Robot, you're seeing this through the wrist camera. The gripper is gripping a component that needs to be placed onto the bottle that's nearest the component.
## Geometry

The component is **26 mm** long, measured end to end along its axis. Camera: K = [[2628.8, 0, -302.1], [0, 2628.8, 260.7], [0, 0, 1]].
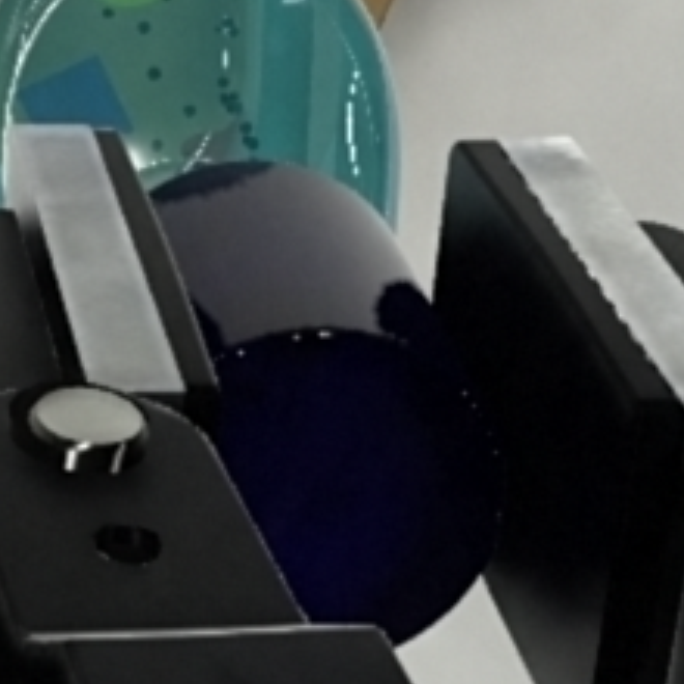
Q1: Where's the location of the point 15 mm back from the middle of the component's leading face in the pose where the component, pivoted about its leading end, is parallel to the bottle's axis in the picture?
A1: (267, 394)
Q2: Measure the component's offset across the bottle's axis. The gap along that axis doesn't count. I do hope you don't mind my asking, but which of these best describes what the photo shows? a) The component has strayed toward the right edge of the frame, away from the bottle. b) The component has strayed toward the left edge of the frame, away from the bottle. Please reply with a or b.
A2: a
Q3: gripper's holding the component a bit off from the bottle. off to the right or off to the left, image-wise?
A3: to the right
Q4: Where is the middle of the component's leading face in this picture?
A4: (240, 312)
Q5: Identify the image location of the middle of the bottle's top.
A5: (197, 274)
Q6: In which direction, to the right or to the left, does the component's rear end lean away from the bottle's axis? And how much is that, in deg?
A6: right, 1°
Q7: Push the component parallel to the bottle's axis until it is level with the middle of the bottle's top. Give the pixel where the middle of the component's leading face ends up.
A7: (225, 267)
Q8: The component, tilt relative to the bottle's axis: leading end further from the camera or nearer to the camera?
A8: nearer
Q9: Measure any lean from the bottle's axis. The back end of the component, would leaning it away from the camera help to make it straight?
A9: No
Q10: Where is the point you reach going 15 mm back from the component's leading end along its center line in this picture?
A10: (277, 417)
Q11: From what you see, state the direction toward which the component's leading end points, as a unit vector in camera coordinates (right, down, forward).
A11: [0.04, -0.42, 0.91]
